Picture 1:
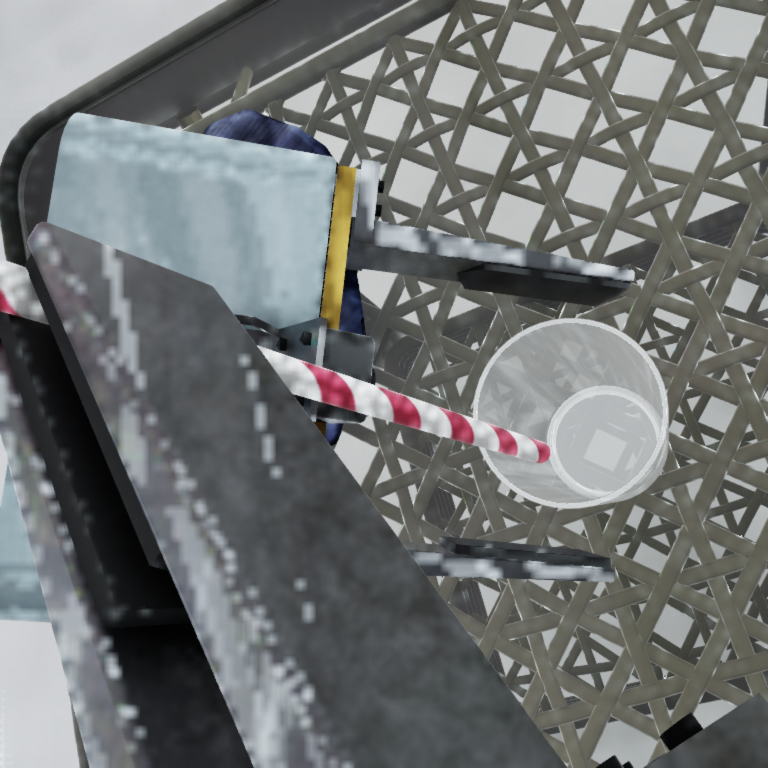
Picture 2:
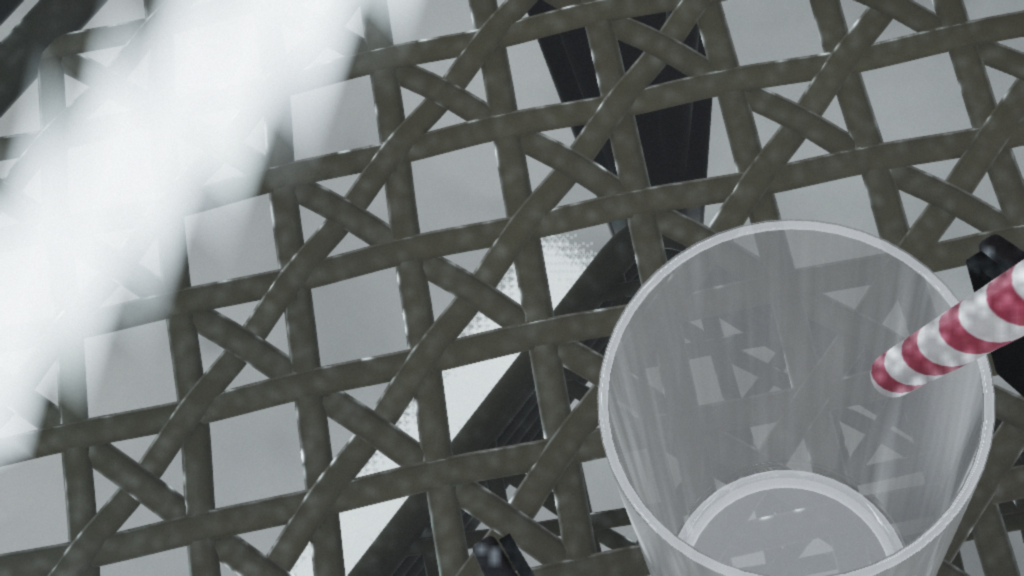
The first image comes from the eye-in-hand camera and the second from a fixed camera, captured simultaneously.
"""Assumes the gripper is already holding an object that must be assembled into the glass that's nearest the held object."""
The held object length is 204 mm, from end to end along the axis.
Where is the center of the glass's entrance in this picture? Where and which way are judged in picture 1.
[565, 411]

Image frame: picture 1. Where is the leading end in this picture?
[540, 452]

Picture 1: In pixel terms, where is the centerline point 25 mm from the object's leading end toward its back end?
[499, 440]

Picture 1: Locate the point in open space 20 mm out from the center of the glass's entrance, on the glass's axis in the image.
[555, 402]

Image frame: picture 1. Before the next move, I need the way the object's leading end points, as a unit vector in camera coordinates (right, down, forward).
[0.60, 0.21, 0.77]

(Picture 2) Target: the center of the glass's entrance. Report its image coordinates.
[792, 394]

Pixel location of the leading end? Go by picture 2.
[893, 374]

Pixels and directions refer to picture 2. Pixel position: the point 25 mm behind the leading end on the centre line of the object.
[927, 354]

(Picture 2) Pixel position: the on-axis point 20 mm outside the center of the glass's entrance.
[793, 343]

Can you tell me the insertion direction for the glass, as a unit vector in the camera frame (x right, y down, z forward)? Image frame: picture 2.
[0.15, 0.40, 0.90]

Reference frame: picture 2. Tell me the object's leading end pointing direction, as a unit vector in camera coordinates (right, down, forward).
[0.05, 0.15, 0.99]

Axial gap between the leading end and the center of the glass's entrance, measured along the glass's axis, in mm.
3.0 mm

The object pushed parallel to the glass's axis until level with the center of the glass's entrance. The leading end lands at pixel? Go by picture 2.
[891, 382]

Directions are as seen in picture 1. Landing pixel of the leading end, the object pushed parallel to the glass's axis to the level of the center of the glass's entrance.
[541, 453]

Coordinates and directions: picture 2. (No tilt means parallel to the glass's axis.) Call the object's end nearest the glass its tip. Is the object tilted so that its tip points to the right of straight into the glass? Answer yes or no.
no

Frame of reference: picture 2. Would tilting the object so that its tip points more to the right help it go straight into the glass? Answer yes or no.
yes

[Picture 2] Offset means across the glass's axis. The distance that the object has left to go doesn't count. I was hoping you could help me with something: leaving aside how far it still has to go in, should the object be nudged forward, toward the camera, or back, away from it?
forward

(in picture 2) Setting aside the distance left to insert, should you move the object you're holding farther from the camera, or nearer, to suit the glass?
Nearer

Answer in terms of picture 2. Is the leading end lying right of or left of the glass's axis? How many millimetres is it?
14.0 mm right

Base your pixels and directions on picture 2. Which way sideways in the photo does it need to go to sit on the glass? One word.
left

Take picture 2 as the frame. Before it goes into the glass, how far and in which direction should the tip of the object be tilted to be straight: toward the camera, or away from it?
14° toward the camera

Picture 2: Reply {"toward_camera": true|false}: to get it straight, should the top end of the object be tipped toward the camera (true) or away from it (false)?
{"toward_camera": false}
